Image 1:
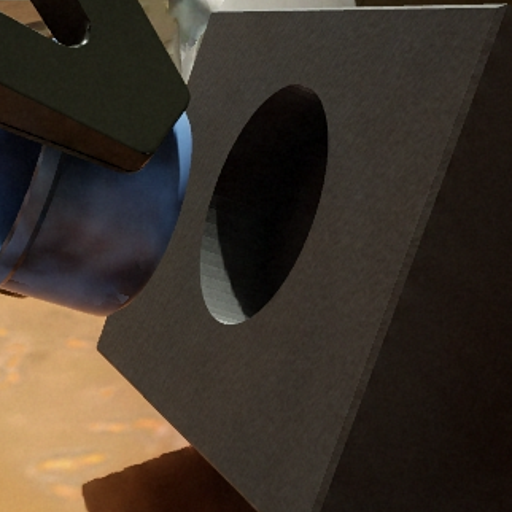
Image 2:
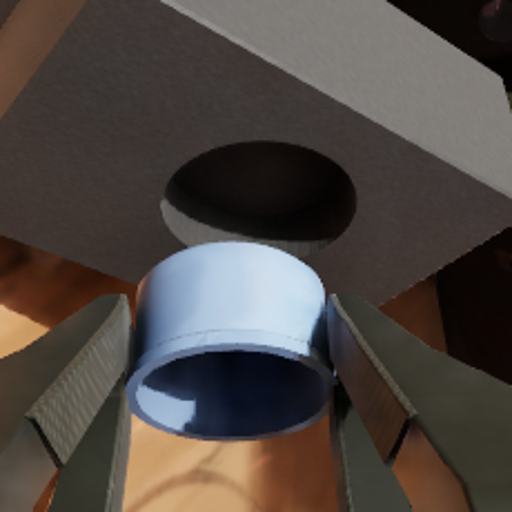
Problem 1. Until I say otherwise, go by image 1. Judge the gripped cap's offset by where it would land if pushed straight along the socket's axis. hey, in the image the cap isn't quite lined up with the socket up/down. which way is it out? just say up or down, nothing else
down
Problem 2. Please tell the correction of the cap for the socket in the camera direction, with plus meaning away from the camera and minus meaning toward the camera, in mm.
-2.3 mm
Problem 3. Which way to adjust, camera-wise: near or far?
Near.
